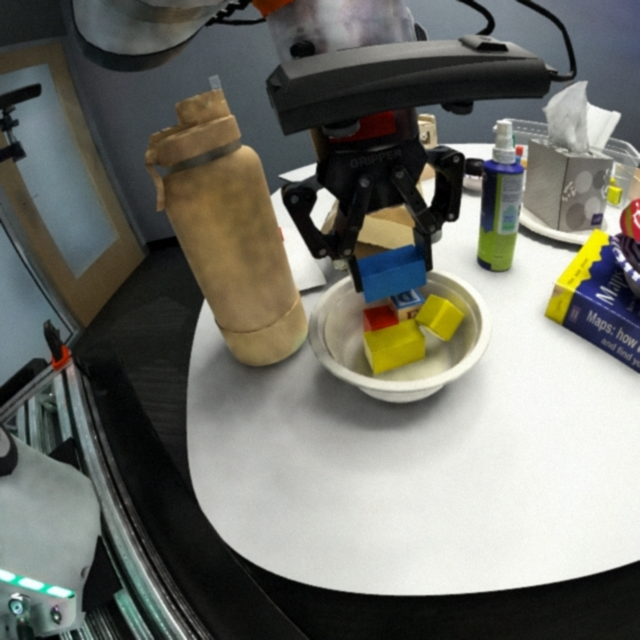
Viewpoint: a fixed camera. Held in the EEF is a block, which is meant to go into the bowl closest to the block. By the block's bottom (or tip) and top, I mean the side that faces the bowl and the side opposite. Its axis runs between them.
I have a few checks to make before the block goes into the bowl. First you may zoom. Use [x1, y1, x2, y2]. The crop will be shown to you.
[140, 100, 490, 450]
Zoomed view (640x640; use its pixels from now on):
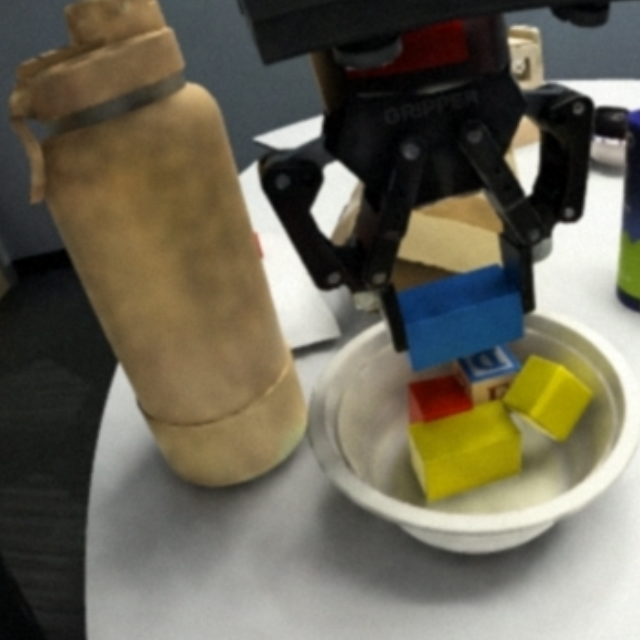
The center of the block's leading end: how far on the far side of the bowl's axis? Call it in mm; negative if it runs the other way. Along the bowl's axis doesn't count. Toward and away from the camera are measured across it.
37
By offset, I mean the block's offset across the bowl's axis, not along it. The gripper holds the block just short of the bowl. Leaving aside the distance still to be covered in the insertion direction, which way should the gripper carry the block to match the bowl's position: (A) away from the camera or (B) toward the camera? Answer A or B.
B
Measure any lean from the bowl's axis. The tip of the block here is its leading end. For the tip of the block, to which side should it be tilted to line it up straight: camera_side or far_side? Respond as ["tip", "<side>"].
["tip", "camera_side"]
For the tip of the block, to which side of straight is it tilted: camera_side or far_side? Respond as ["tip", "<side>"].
["tip", "far_side"]
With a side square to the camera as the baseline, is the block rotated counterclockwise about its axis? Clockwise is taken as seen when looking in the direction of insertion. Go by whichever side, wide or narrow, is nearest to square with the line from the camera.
yes
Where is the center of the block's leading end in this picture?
[460, 339]
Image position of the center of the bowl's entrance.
[474, 391]
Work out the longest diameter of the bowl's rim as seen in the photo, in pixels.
300
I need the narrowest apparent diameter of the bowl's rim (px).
205
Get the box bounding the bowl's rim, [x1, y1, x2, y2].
[325, 307, 624, 513]
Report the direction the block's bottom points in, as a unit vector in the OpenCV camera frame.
[0.23, 0.70, 0.68]
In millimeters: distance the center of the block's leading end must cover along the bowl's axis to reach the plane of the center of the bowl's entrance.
3 mm
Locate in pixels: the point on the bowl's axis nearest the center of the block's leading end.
[474, 386]
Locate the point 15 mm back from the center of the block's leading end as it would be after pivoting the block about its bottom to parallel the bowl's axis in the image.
[458, 314]
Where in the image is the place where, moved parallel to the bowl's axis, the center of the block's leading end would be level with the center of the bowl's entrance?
[460, 344]
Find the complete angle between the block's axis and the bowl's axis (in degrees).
4
